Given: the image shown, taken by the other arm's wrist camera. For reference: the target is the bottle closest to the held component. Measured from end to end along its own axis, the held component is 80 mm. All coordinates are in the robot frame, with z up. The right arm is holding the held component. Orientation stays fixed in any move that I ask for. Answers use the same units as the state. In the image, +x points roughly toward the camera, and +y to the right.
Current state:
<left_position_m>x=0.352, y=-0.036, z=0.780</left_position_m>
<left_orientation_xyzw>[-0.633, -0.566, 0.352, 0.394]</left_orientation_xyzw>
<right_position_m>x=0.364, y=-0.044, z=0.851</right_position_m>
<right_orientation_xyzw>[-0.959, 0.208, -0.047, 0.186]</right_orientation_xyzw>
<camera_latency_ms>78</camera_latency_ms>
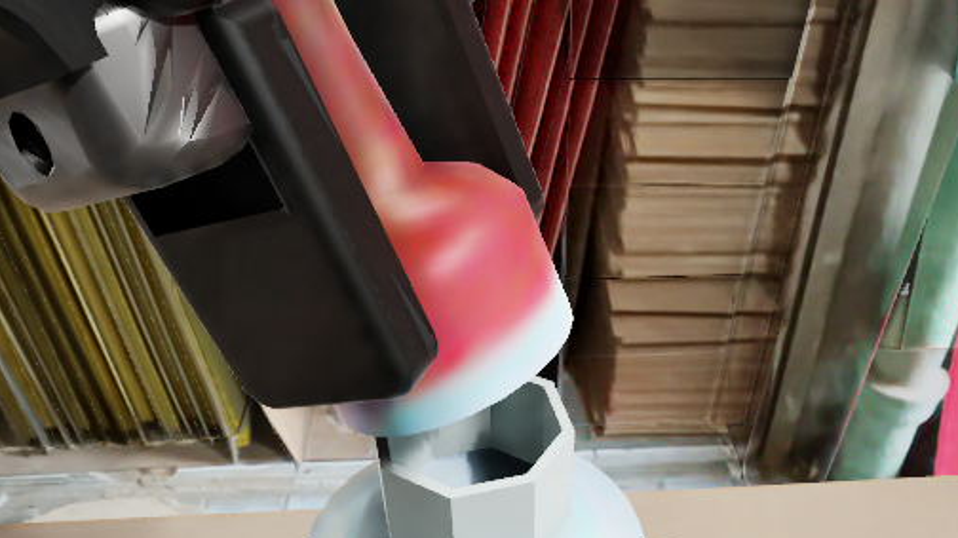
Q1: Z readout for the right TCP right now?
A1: 0.851 m
